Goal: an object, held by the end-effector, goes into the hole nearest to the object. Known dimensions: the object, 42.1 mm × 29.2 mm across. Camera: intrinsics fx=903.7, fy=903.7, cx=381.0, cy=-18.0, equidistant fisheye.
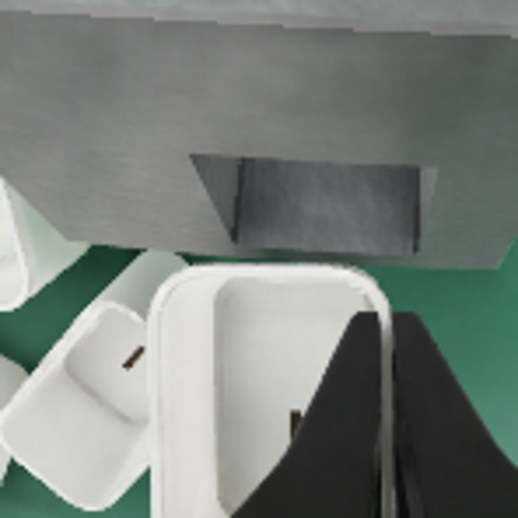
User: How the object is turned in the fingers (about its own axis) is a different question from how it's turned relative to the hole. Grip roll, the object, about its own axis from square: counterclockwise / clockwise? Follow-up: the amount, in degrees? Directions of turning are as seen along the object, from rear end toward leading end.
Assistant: 0.4° clockwise

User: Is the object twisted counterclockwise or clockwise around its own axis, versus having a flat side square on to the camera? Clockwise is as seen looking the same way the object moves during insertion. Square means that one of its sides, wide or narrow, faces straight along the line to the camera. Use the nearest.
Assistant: counterclockwise
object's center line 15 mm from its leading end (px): x=284, y=369
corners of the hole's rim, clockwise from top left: x=188, y=153, x=439, y=167, x=417, y=256, x=233, y=245
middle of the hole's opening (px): x=319, y=213
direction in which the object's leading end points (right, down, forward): [-0.02, -0.95, 0.30]
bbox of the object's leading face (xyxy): [170, 262, 367, 264]
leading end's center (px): x=283, y=264

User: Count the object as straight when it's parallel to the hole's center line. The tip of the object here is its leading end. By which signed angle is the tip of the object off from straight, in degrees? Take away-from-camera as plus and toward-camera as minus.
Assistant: -13.6°
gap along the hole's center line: 8 mm

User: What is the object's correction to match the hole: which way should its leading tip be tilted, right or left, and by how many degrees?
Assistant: Right, 4.6 degrees

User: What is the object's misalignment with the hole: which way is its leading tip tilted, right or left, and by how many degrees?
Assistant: Left, 4.6 degrees
